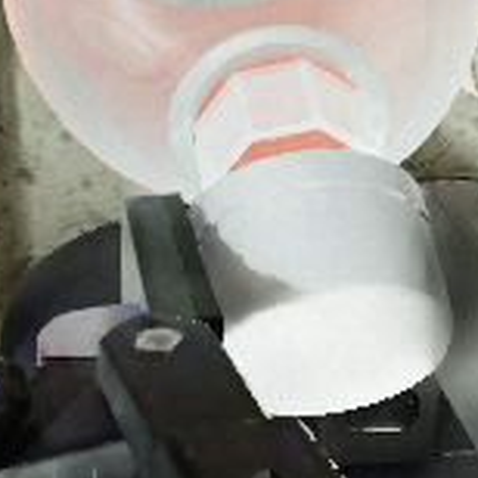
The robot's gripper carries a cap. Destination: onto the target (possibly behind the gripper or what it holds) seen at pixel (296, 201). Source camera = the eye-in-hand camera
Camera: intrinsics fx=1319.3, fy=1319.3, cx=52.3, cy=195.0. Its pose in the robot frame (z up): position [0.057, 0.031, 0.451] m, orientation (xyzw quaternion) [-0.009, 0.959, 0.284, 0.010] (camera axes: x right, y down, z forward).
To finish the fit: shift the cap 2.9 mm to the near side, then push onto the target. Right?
No. That move goes the wrong way. Swing the cap's tail end 20.6° to the near side, pivoting on its leading end. Shift the cap 2.9 mm to the far side. Then push it straight on.
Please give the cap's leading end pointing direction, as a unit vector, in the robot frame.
[0.09, -0.34, -0.94]
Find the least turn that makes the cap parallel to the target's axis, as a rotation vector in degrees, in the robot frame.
[20, 5, 0]
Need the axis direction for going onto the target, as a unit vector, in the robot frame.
[0.00, 0.00, -1.00]
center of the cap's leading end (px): [299, 222]
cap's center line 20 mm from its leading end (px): [328, 358]
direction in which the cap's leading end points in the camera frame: [-0.06, -0.80, 0.60]
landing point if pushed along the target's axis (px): [290, 184]
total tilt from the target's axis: 20.6°
